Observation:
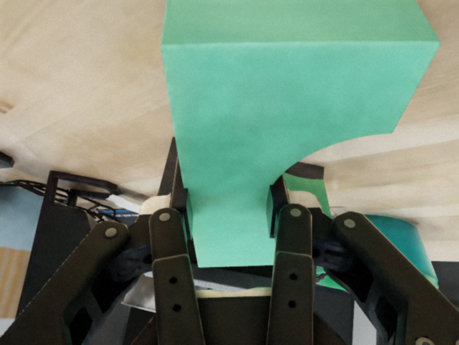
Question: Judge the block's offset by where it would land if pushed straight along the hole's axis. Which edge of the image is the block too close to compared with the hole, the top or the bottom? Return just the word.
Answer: bottom
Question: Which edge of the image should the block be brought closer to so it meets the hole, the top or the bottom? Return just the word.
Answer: top
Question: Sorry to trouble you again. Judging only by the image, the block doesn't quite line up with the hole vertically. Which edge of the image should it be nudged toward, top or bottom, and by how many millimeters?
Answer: Top, 3 mm
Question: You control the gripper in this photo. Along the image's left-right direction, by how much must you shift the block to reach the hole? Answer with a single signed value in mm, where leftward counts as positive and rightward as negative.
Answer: +15 mm
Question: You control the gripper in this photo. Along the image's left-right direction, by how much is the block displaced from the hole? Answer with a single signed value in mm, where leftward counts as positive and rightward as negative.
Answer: -15 mm
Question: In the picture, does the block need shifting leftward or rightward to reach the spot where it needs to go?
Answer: It needs shifting leftward.
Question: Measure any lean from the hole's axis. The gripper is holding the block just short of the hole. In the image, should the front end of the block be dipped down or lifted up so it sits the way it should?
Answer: up
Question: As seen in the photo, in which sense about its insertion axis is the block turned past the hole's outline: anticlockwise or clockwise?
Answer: anticlockwise
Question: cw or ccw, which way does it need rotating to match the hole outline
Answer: cw
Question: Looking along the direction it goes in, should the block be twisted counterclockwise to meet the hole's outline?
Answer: No.
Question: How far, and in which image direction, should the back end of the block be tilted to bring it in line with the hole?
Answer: 5° to the right
